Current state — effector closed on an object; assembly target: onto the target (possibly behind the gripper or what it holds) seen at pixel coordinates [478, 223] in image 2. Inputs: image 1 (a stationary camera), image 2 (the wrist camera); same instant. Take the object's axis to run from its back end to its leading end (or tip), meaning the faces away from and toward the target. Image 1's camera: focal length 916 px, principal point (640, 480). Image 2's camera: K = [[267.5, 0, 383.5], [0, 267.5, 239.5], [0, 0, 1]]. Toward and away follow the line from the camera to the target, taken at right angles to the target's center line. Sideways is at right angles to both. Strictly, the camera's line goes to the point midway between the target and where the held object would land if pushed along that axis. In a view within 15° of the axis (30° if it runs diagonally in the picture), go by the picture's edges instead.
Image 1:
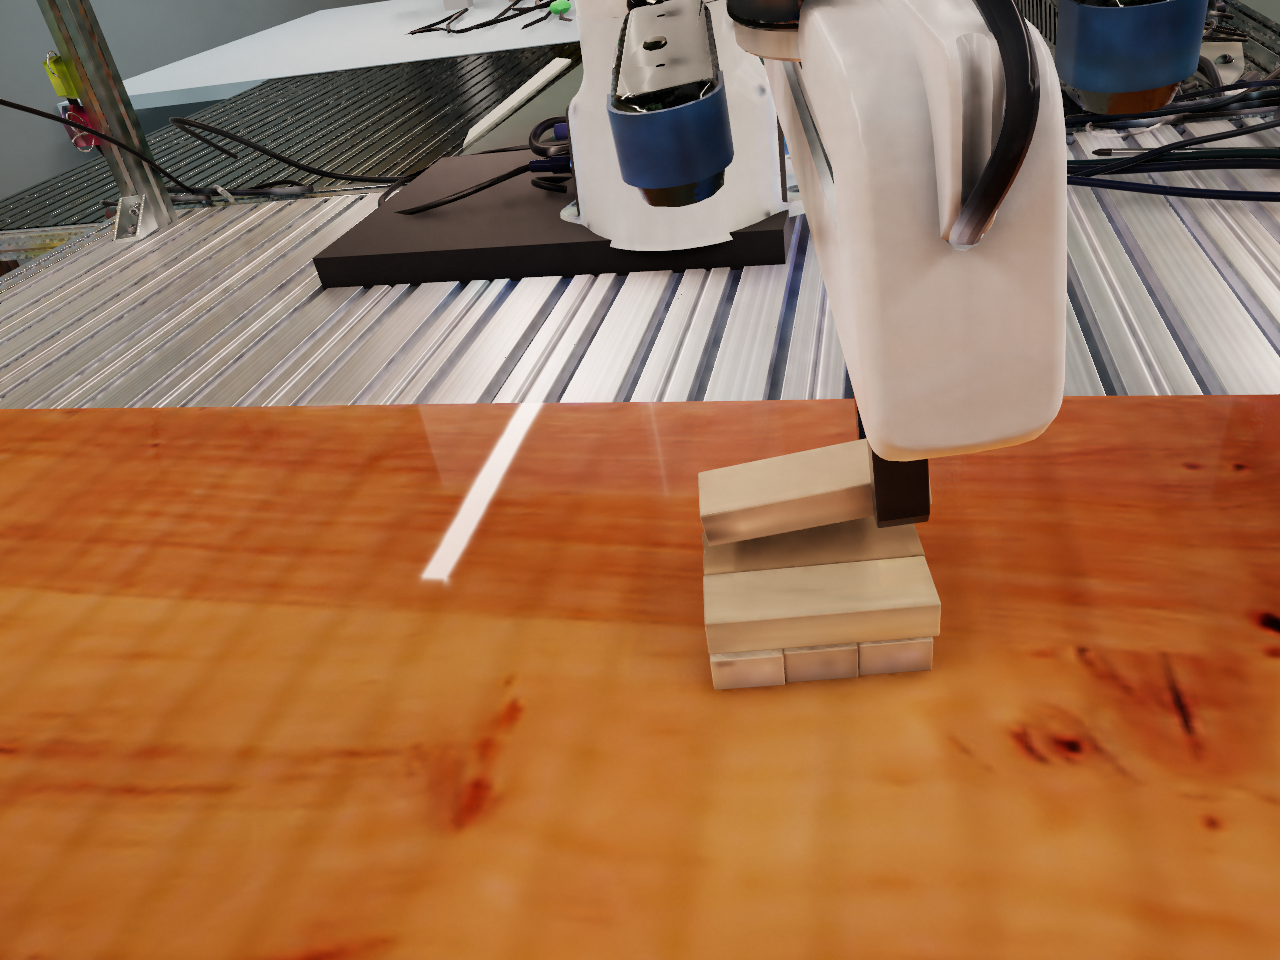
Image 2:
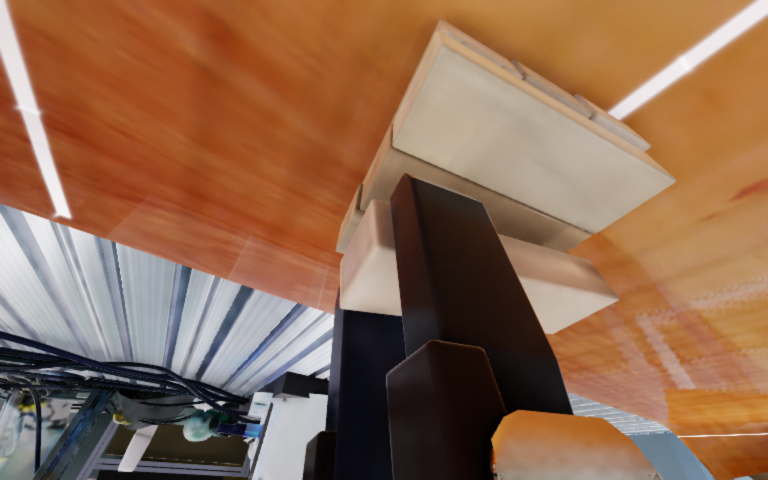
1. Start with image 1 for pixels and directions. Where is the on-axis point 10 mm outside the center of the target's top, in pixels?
(807, 519)
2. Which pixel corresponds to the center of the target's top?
(808, 542)
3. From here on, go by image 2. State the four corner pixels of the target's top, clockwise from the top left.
(389, 146), (595, 235), (536, 273), (357, 210)
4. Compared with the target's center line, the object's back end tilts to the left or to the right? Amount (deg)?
right, 7.7°
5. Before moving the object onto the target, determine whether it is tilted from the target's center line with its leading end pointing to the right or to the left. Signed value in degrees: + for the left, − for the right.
7.7
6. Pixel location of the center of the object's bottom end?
(473, 260)
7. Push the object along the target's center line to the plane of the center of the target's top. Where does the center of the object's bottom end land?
(466, 226)
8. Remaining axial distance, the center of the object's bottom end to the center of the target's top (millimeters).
14.1 mm
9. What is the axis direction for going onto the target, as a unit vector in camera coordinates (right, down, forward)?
[0.05, -0.74, 0.67]
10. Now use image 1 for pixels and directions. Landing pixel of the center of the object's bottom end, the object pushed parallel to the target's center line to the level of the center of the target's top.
(815, 536)
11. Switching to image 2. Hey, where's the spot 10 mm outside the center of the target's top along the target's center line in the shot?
(484, 246)
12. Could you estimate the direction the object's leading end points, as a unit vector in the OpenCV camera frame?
[-0.10, -0.73, 0.67]
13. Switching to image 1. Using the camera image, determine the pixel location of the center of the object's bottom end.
(813, 504)
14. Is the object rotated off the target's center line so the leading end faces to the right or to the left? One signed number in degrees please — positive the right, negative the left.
6.9
